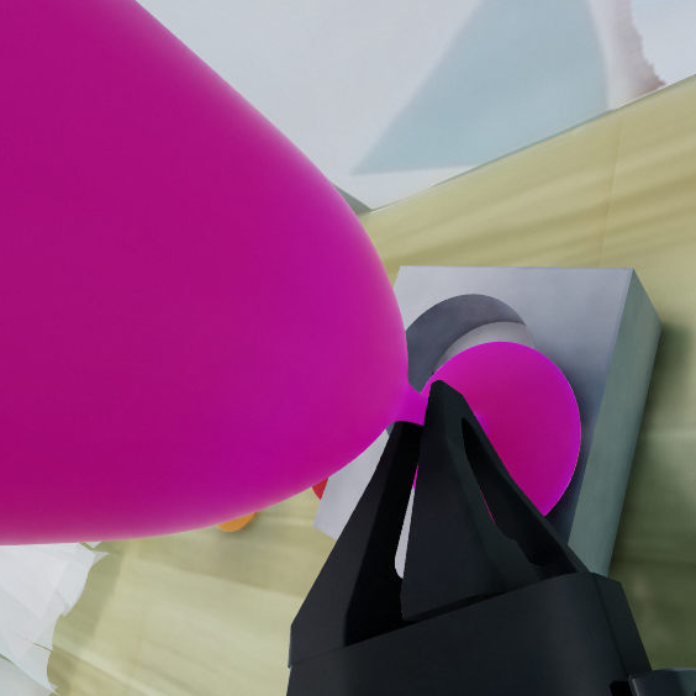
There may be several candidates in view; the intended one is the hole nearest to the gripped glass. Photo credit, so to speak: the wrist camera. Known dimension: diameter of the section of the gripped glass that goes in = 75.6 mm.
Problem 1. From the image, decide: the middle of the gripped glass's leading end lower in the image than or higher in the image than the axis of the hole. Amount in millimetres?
lower, 15.1 mm
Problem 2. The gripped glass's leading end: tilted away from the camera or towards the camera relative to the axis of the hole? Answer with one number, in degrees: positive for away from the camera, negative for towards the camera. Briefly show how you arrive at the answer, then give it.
If it were straight, the gripped glass would be seen about 31° from end-on
It's seen about 32° from end-on
Its back end leans 32 - 31 = 1° away from the camera, so its leading end points towards the camera
Answer: -1
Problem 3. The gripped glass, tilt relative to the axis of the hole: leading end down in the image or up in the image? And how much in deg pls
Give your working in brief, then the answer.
Leading end at (485, 434)
50 mm back along its center line: (404, 404)
If it were straight, that would be at (404, 404)
The difference has a component of 0.8 px up in the image
At about 3.34 px/mm, that's 0.8 / 3.34 = 0.2 mm
Its back end leans asin(0.2 / 50) = 0° that way
Answer: 0°
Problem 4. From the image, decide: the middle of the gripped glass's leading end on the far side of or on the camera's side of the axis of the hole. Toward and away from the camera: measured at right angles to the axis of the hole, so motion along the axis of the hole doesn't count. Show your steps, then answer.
Leading end at (485, 434), hole at (450, 378)
Gap along the axis ≈ 1.2 mm
Pushed straight in, it lands at (487, 435)
Its miss has a component of 55.7 px towards the camera
Scale that way ≈ 2.01 px/mm
Offset = 55.7 / 2.01 = 27.7 mm
Answer: camera's side
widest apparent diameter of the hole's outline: 186 px
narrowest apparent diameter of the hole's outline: 147 px
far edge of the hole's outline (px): (391, 354)
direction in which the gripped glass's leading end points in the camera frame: [0.54, 0.32, 0.78]
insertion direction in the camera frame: [0.54, 0.32, 0.78]
